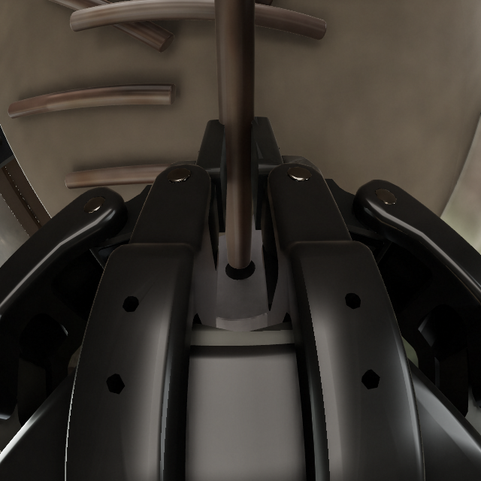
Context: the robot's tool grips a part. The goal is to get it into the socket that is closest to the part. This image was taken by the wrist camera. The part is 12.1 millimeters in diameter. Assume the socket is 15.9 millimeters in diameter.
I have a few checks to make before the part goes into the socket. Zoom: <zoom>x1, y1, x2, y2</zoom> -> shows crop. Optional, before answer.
<zoom>180, 200, 290, 310</zoom>
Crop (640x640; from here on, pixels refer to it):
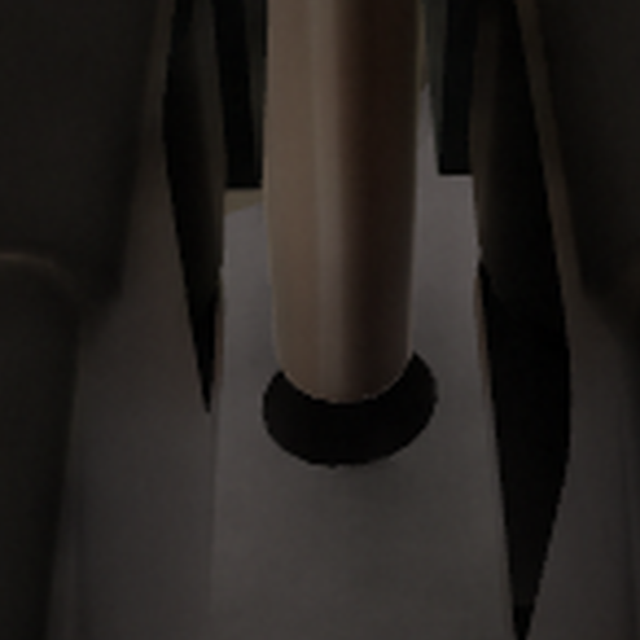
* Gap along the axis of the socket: 4.2 mm
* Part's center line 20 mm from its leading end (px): (340, 186)
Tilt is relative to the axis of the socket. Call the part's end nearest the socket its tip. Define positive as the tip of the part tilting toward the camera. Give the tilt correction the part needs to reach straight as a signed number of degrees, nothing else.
4
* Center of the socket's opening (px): (349, 399)
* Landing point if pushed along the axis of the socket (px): (349, 385)
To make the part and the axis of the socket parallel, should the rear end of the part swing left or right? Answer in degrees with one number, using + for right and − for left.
-7
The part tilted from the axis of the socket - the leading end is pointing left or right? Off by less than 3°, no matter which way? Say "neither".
Left
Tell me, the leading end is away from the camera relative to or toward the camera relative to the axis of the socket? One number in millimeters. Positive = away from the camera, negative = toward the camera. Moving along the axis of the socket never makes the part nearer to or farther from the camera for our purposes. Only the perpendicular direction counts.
1.6
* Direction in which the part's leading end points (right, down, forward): [0.01, 0.72, 0.69]
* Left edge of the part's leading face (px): (275, 362)
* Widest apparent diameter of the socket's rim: 175 px
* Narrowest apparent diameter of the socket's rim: 128 px
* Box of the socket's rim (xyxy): [262, 336, 436, 467]
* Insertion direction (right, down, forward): [0.13, 0.75, 0.65]
